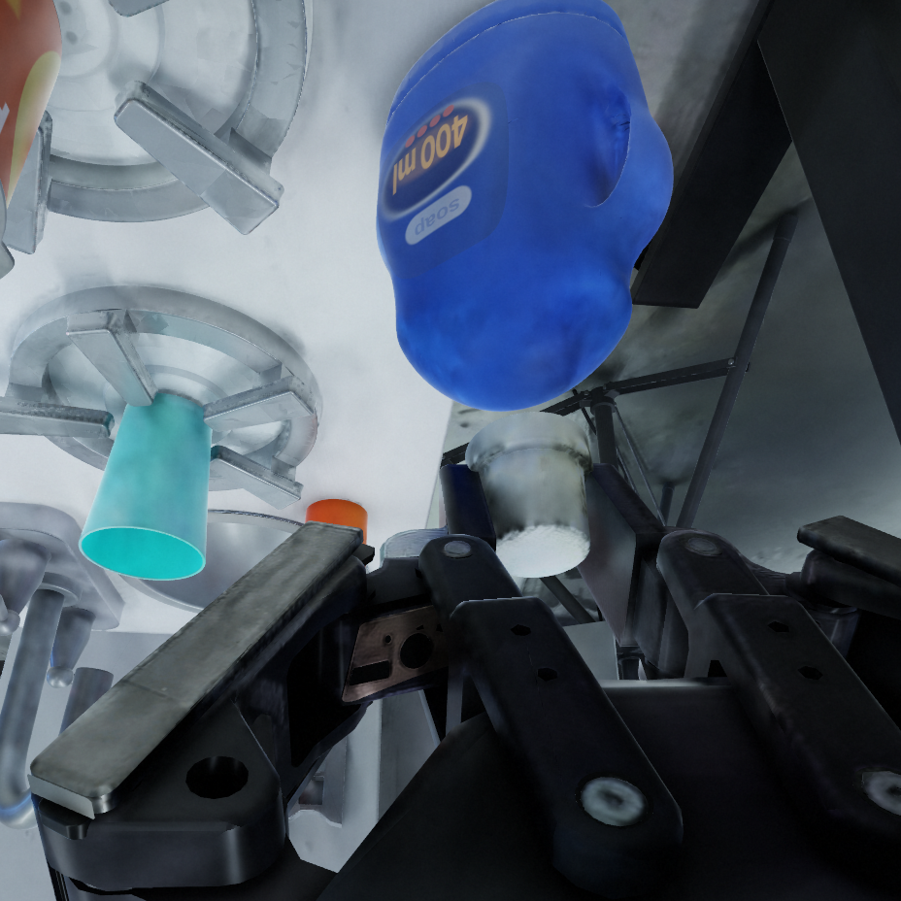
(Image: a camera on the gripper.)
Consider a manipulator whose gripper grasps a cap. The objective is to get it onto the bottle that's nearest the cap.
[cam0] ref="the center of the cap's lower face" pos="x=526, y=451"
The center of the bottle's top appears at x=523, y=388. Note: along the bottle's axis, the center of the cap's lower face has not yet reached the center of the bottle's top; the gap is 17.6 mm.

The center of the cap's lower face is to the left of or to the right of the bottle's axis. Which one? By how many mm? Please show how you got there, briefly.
Leading end at x=526, y=451, bottle at x=523, y=388
Gap along the axis ≈ 17.6 mm
Pushed straight on, it lands at x=522, y=384
Its miss has a component of 1.6 px to the left
Scale that way ≈ 4.64 px/mm
Offset = 1.6 / 4.64 = 0.3 mm
=> 0.3 mm left
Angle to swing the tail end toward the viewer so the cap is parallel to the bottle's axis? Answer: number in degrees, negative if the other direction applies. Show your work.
Leading end at x=526, y=451
20 mm back along its center line: x=536, y=532
If it were straight, that would be at x=531, y=537
The difference has a component of 4.1 px toward the viewer
At about 2.37 px/mm, that's 4.1 / 2.37 = 1.7 mm
Its tail end leans asin(1.7 / 20) = 5° that way, so its leading end points away from the viewer
=> -5
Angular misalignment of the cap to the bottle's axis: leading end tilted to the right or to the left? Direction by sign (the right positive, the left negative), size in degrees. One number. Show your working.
Leading end at x=526, y=451
20 mm back along its center line: x=536, y=532
If it were straight, that would be at x=531, y=537
The difference has a component of 5.5 px to the right
At about 5.21 px/mm, that's 5.5 / 5.21 = 1.1 mm
Its tail end leans asin(1.1 / 20) = 3° that way, so its leading end points to the left
=> -3
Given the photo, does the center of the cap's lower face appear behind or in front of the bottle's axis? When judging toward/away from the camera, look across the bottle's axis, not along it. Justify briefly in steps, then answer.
Leading end at x=526, y=451, bottle at x=523, y=388
Gap along the axis ≈ 17.6 mm
Pushed straight on, it lands at x=522, y=384
Its miss has a component of 4.5 px toward the viewer
Scale that way ≈ 2.85 px/mm
Offset = 4.5 / 2.85 = 1.6 mm
=> In front
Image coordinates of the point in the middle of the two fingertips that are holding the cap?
x=523, y=508
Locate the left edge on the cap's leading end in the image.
x=465, y=459
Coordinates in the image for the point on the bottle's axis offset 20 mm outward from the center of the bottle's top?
x=528, y=465
